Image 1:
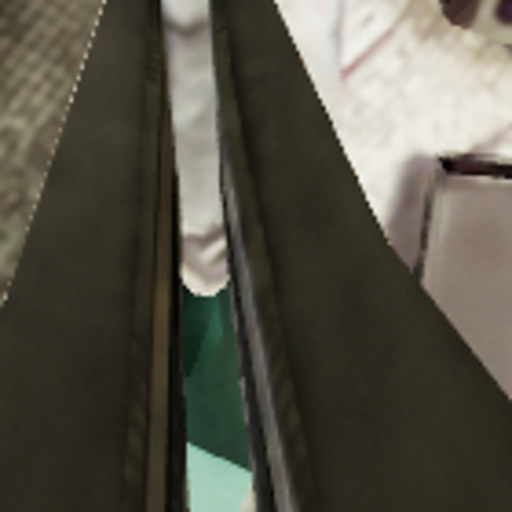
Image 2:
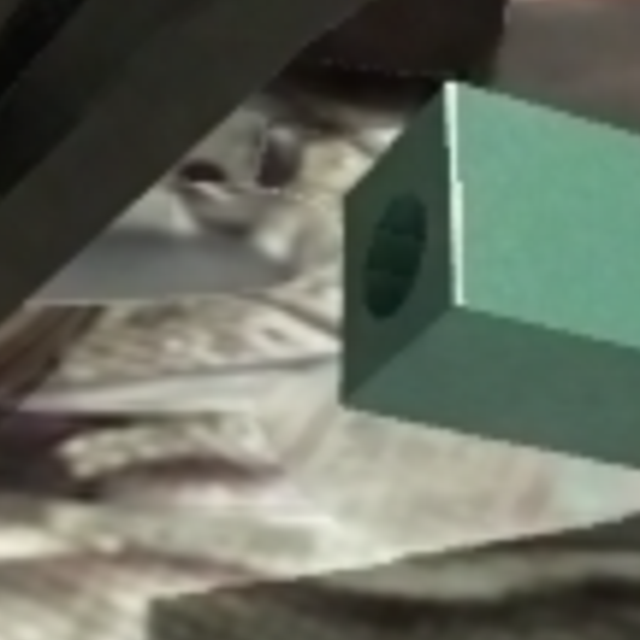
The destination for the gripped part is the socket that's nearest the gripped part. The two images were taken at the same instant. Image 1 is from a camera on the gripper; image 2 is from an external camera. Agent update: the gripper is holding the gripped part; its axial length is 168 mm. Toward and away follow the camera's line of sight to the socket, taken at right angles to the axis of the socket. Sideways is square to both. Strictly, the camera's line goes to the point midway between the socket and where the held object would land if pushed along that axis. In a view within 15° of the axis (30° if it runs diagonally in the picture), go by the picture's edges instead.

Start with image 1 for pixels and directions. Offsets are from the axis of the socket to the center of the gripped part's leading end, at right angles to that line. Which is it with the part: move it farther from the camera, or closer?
Move it closer to the camera, 3.2 mm.
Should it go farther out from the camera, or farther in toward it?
Farther in toward the camera, 3.2 mm.
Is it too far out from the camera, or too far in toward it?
Too far out from the camera, 3.2 mm.
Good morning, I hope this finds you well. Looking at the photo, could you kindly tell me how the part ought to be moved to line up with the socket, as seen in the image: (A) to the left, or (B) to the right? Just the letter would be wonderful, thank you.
A
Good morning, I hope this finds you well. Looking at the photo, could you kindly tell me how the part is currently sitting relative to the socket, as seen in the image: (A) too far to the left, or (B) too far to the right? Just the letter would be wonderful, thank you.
B
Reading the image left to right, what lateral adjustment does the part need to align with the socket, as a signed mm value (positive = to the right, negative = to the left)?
-1.8 mm
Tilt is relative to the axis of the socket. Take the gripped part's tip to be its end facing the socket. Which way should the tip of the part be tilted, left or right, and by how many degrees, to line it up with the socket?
Left, 14.3 degrees
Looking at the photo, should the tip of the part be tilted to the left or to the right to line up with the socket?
To the left.
